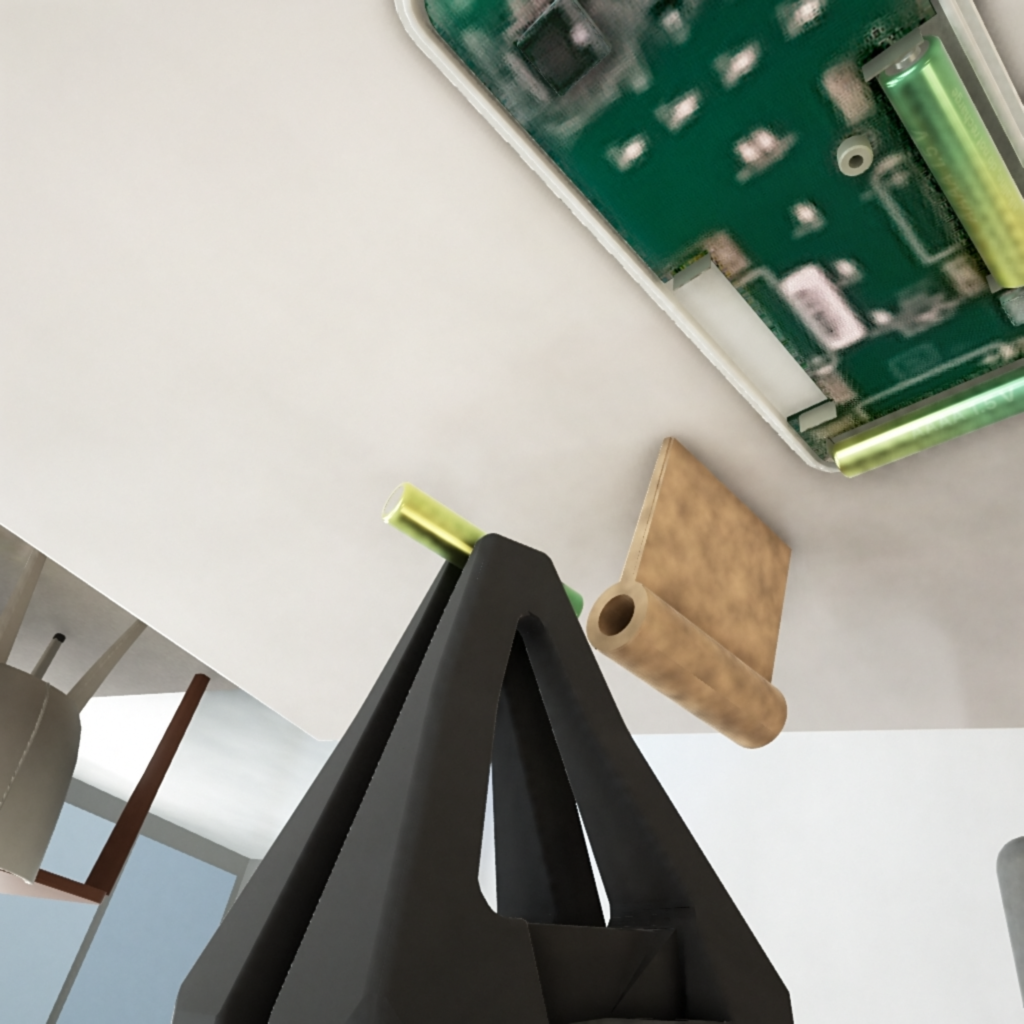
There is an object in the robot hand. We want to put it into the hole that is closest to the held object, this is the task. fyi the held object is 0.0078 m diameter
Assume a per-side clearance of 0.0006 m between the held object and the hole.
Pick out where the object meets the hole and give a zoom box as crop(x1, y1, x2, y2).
crop(540, 530, 680, 670)
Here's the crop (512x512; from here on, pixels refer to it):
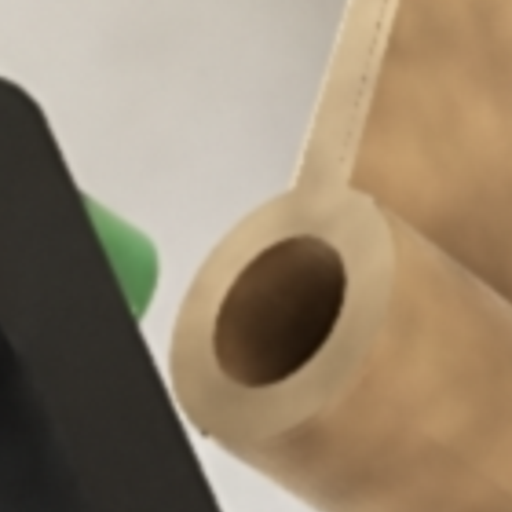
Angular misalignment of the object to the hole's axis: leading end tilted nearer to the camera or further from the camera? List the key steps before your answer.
If it were straight, the object would be seen about 53° from end-on
It's seen about 58° from end-on
Its back end leans 58 - 53 = 5° further from the camera, so its leading end points nearer to the camera
So: nearer
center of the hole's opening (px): (278,310)
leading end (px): (123,307)
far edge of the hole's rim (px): (233,280)
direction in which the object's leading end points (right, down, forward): [0.76, 0.51, 0.41]
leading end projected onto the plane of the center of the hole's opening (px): (234,383)
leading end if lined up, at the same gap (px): (169,232)
